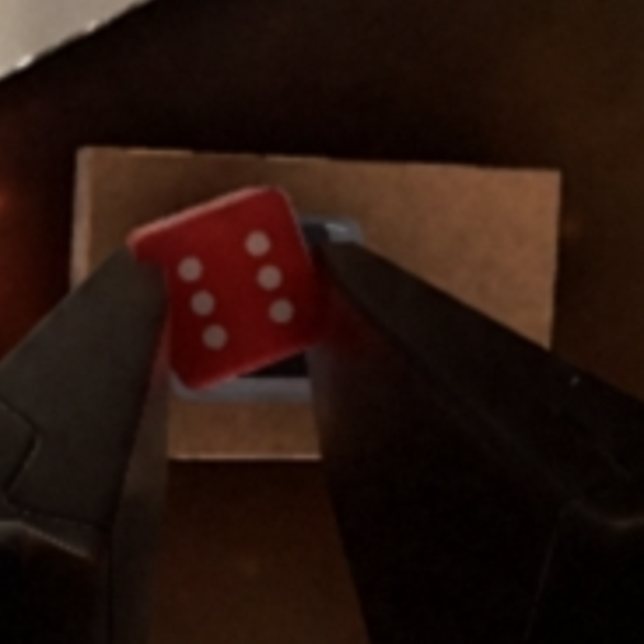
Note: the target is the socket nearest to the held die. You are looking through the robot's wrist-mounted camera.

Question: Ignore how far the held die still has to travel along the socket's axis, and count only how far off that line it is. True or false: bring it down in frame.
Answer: True
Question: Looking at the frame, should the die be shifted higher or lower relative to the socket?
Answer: Lower
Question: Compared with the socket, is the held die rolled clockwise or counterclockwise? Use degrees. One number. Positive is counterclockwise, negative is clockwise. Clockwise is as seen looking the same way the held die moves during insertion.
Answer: 23.1
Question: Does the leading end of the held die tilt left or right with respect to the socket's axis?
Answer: Right
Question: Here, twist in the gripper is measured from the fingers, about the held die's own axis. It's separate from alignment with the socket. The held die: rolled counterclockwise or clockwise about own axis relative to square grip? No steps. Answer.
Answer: Counterclockwise
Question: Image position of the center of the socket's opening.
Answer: (268, 308)
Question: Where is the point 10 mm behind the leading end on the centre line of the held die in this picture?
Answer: (229, 286)
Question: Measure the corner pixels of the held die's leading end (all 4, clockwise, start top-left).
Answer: (119, 234), (257, 182), (307, 321), (170, 373)
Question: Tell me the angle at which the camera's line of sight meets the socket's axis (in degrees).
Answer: 14.4°
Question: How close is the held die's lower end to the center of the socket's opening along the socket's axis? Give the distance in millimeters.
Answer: Hard to tell when looking along the axis: probably 0 to 5 mm. A look from the side would settle it.
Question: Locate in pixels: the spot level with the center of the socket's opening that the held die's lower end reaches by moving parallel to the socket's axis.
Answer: (212, 277)
